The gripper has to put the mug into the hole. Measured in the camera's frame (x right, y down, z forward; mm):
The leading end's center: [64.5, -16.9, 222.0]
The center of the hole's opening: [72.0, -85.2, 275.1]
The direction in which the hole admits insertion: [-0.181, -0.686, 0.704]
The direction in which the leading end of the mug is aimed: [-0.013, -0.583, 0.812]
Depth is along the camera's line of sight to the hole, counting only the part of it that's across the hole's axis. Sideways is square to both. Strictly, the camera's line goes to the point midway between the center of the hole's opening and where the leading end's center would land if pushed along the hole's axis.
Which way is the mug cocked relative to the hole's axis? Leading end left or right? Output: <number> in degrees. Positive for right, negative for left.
+2.3

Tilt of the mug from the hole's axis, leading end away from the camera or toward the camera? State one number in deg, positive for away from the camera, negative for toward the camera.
+12.7

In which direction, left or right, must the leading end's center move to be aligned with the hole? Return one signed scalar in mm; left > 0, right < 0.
-25
